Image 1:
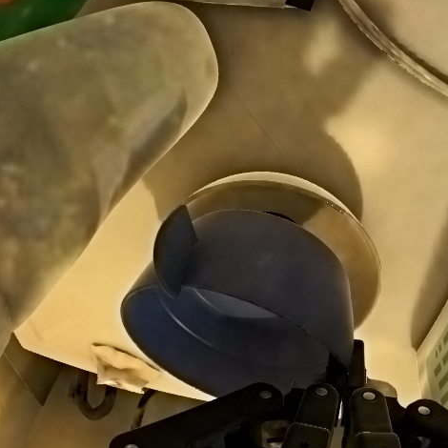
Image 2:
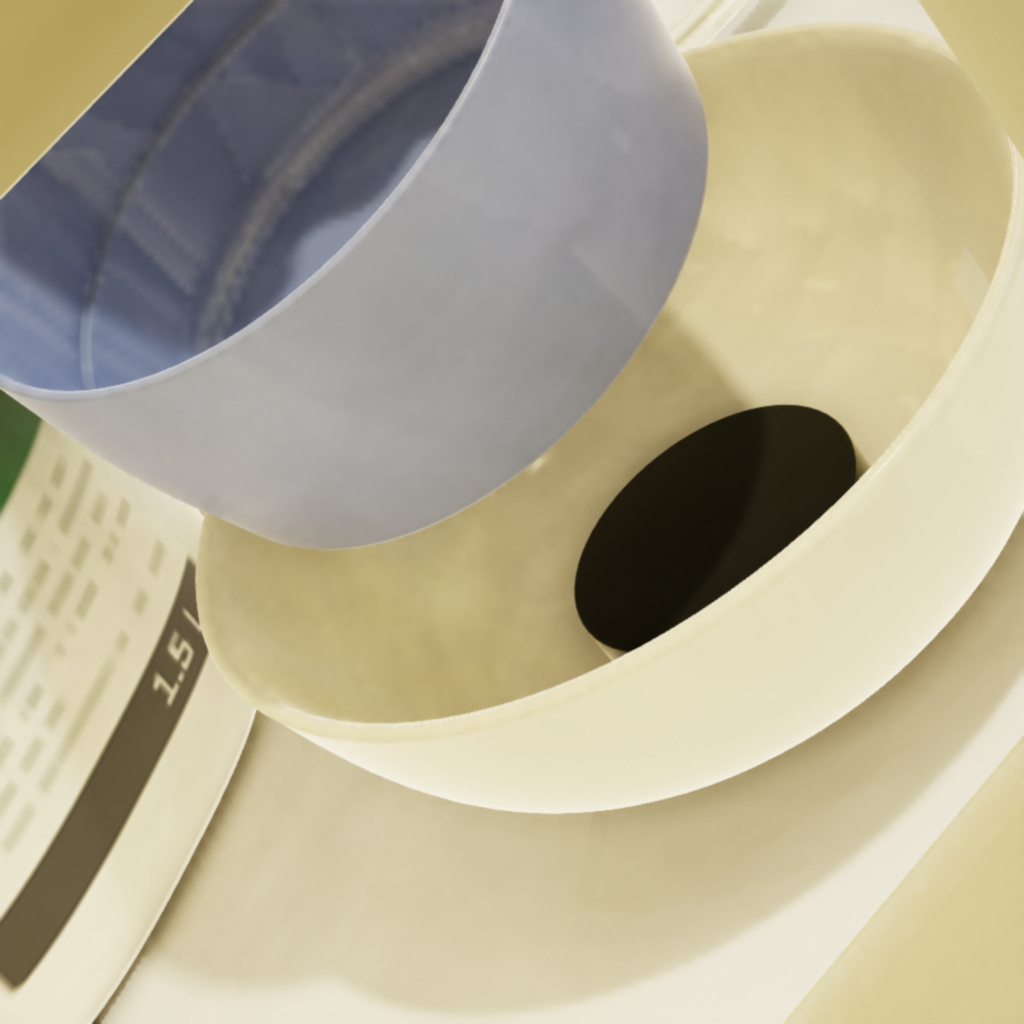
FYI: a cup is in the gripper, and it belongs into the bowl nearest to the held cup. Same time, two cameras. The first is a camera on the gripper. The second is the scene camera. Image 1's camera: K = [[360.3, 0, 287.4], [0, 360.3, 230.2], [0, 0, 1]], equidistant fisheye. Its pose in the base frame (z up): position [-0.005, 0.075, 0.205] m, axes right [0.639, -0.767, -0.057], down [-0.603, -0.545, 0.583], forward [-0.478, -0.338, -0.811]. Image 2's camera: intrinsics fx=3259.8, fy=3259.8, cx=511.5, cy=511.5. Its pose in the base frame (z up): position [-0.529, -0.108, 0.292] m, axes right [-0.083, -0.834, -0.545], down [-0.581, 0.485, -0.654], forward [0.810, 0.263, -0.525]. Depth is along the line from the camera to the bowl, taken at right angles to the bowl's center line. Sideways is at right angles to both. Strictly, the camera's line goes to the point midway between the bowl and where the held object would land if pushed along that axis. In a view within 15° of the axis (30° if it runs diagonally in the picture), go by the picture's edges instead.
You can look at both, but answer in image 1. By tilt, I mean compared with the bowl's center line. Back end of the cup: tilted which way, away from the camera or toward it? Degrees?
Away from the camera, 7°

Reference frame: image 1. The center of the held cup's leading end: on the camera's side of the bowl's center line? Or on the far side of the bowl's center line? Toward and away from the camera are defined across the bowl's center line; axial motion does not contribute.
Camera's side

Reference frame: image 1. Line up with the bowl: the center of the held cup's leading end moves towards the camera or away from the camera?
Away

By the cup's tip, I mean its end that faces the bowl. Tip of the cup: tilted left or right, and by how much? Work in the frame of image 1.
Right by 9°

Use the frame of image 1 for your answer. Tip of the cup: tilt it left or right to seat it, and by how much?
Left by 9°
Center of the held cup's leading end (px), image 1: (259, 278)
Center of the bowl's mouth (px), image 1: (264, 286)
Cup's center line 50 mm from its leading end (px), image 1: (229, 359)
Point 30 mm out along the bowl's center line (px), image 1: (258, 325)
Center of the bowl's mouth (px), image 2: (589, 360)
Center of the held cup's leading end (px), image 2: (446, 277)
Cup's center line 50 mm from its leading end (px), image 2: (232, 78)
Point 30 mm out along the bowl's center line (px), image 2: (475, 215)
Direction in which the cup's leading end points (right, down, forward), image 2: [0.58, 0.50, 0.64]
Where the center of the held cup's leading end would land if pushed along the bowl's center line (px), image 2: (502, 346)
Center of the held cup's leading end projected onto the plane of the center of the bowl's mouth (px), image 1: (263, 259)

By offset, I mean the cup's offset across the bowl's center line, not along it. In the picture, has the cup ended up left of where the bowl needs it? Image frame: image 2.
Yes

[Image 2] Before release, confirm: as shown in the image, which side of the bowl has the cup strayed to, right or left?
Left

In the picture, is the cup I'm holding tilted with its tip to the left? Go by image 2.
No

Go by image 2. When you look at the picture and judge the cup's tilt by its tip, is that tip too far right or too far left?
The tip is too far right.
